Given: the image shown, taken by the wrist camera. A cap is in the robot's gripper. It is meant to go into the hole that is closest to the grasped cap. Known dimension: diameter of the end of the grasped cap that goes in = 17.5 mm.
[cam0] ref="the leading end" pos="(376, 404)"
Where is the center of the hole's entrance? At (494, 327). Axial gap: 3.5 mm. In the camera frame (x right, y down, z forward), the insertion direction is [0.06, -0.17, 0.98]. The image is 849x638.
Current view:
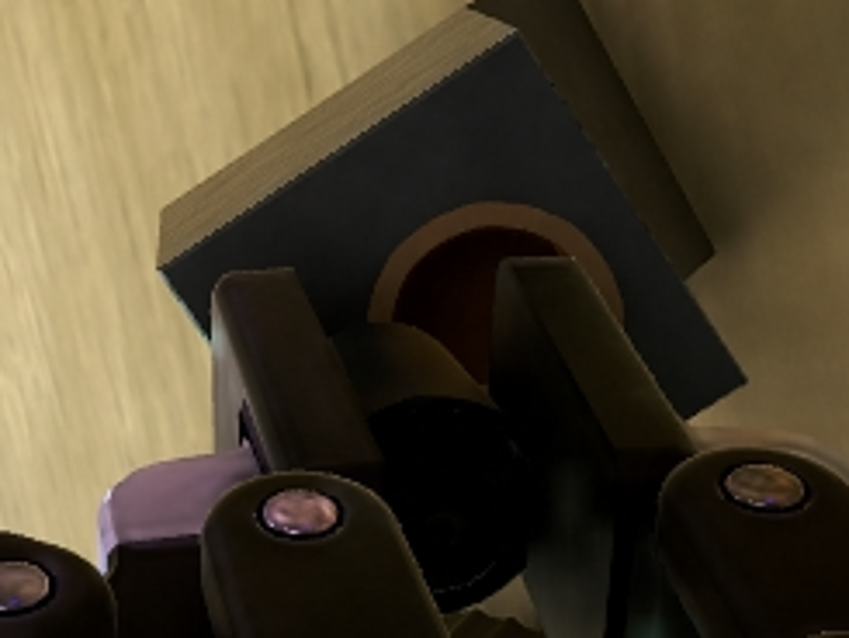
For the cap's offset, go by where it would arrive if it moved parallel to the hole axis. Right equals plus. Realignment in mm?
10.6 mm
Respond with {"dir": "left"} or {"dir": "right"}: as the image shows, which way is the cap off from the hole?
{"dir": "left"}
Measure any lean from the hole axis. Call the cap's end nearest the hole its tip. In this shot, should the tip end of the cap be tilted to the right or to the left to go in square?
It should be tilted to the right.
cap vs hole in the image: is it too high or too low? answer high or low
low
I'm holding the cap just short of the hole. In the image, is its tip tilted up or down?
Up
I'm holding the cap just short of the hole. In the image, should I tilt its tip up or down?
Down
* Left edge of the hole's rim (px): (390, 326)
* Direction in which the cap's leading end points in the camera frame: [-0.04, -0.28, 0.96]
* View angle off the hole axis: 14.6 degrees
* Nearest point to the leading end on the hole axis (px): (500, 336)
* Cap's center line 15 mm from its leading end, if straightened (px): (393, 449)
